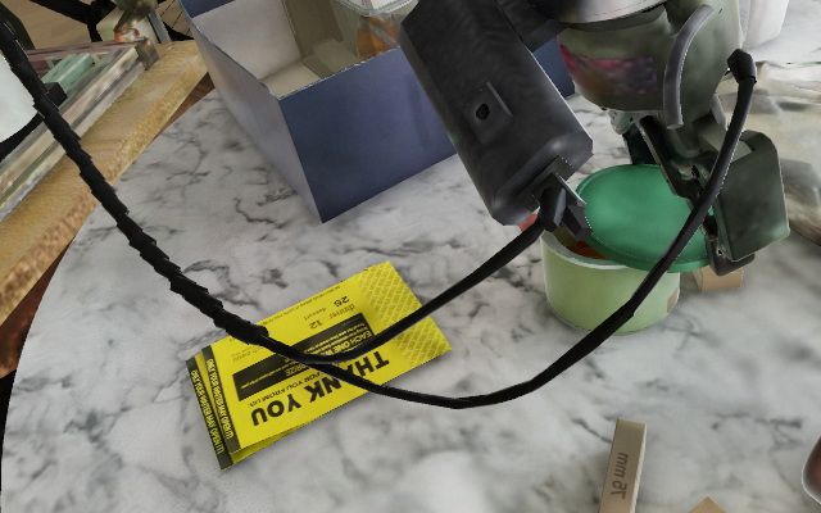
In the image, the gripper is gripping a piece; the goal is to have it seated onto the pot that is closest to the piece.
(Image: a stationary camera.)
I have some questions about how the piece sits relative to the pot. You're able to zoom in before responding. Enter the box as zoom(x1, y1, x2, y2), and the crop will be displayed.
zoom(381, 0, 821, 440)
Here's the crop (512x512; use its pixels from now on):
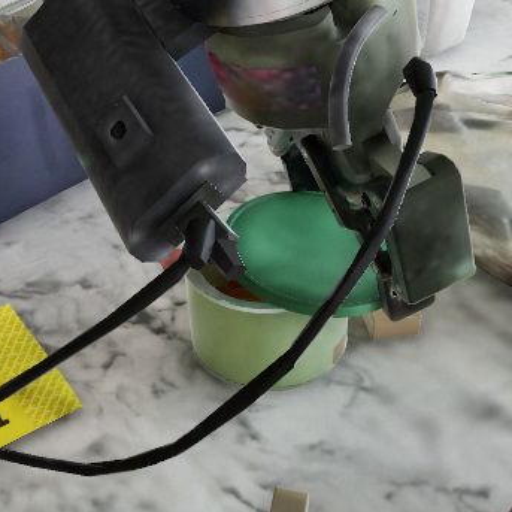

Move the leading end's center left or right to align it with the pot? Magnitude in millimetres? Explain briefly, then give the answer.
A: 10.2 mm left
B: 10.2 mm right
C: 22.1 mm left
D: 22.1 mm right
Leading end at (312, 253), pot at (266, 251)
Gap along the axis ≈ 9.5 mm
Pushed straight on, it lands at (311, 268)
Its miss has a component of 45.8 px right
Scale that way ≈ 2.07 px/mm
Offset = 45.8 / 2.07 = 22.1 mm
=> C

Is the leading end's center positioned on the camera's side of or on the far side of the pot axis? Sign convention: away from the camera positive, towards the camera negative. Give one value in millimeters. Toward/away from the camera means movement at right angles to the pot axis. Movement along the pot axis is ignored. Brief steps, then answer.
Leading end at (312, 253), pot at (266, 251)
Gap along the axis ≈ 9.5 mm
Pushed straight on, it lands at (311, 268)
Its miss has a component of 16.7 px towards the camera
Scale that way ≈ 1.29 px/mm
Offset = 16.7 / 1.29 = 12.9 mm
=> -12.9

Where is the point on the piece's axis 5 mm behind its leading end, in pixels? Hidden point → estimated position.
(314, 246)

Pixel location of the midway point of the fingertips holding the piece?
(362, 264)

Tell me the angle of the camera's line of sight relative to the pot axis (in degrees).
49

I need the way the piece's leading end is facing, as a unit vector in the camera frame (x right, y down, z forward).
[0.02, 0.72, 0.69]

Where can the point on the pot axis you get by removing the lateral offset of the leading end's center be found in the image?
(266, 237)
